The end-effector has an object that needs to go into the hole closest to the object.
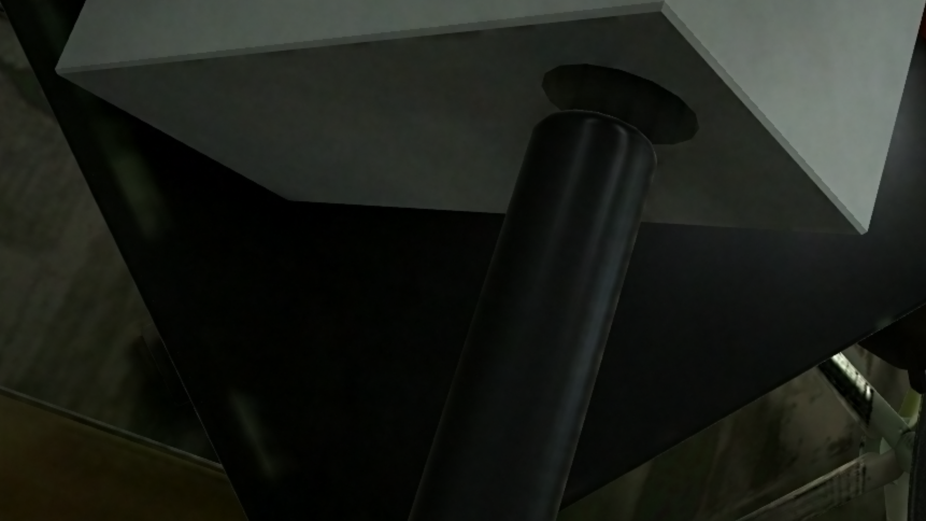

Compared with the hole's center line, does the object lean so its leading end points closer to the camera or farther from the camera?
Farther

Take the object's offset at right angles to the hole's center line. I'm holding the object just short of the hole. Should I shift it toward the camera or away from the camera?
I should shift it away from the camera.

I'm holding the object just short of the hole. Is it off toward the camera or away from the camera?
It's off toward the camera.

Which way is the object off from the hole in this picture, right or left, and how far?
Left, 1 mm

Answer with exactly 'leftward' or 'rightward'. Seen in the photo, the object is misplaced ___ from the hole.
leftward

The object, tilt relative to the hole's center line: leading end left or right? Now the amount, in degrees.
1 degree left

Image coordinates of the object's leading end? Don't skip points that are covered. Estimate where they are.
[599, 132]

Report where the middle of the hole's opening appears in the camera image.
[619, 106]

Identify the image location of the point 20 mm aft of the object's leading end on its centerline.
[531, 360]

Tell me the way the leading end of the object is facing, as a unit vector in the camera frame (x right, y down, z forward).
[0.28, -0.93, 0.24]

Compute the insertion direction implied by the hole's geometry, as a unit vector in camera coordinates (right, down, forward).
[0.30, -0.93, 0.21]

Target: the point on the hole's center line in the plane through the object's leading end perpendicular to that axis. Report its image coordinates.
[606, 147]

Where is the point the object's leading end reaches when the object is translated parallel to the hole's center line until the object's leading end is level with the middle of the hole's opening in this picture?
[613, 90]
